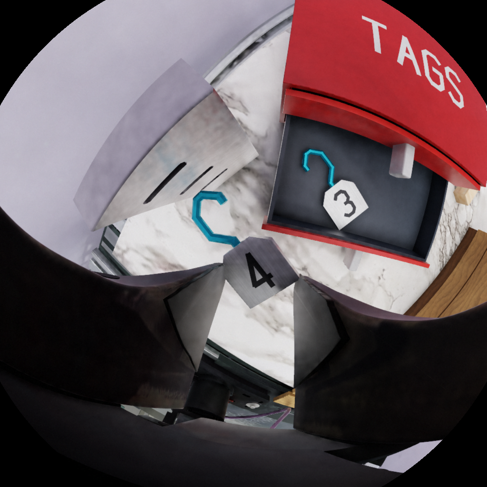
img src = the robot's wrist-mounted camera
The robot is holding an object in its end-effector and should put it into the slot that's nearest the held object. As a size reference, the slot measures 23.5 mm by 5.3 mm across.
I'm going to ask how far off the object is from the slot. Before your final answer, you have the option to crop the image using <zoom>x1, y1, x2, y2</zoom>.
<zoom>120, 130, 320, 330</zoom>
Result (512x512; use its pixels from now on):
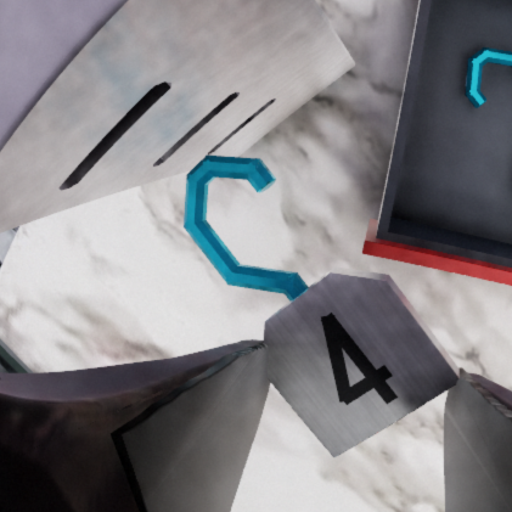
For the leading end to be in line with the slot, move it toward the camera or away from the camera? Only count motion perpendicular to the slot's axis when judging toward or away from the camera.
Toward
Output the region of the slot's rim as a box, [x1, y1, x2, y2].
[149, 91, 241, 167]
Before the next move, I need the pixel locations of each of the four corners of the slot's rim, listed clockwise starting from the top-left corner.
(149, 167), (233, 91), (241, 92), (161, 164)
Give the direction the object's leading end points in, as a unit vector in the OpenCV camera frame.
[-0.62, -0.79, -0.05]
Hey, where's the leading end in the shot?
(198, 164)
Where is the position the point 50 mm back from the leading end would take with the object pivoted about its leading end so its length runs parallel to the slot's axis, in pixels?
(338, 343)
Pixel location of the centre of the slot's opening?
(194, 129)
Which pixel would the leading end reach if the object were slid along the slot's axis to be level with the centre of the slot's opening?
(184, 146)
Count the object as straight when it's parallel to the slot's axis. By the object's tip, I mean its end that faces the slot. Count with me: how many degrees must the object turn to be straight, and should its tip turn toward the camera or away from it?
7.7 degrees, toward the camera.
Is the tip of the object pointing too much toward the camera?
No
